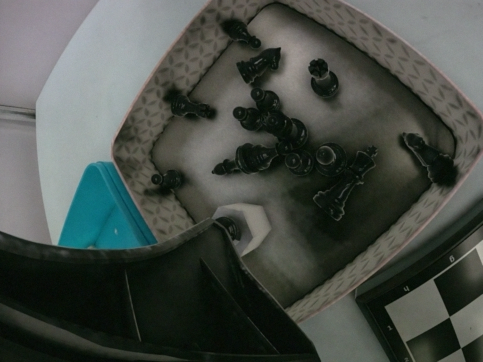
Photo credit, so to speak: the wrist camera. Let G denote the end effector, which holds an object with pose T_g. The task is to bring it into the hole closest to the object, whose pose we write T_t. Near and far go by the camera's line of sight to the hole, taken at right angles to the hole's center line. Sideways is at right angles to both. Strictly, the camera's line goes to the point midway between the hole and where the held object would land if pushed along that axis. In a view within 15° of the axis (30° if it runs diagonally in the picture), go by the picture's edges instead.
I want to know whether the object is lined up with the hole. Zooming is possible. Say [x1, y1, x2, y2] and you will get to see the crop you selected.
[180, 180, 280, 280]
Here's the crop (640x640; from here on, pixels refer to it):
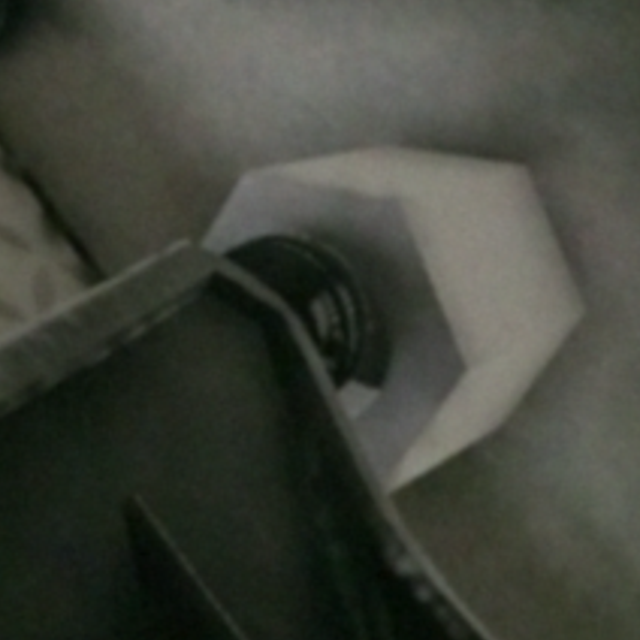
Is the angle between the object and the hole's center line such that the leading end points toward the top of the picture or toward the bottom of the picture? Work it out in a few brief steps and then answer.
Leading end at (292, 316)
10 mm back along its center line: (236, 346)
If it were straight, that would be at (232, 336)
The difference has a component of 10.0 px toward the bottom of the picture
At about 11.83 px/mm, that's 10.0 / 11.83 = 0.8 mm
Its back end leans asin(0.8 / 10) = 5° that way, so its leading end points toward the top of the picture
Final answer: Up
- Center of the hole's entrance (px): (308, 336)
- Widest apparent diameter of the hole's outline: 186 px
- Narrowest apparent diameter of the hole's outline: 157 px
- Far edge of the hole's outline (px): (236, 361)
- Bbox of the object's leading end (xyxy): [216, 230, 371, 400]
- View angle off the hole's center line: 32°
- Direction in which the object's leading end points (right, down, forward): [0.42, -0.08, 0.90]
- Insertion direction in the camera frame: [0.45, 0.00, 0.89]
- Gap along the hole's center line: 1.6 mm
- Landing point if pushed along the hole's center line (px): (301, 313)
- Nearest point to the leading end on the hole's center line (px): (299, 339)
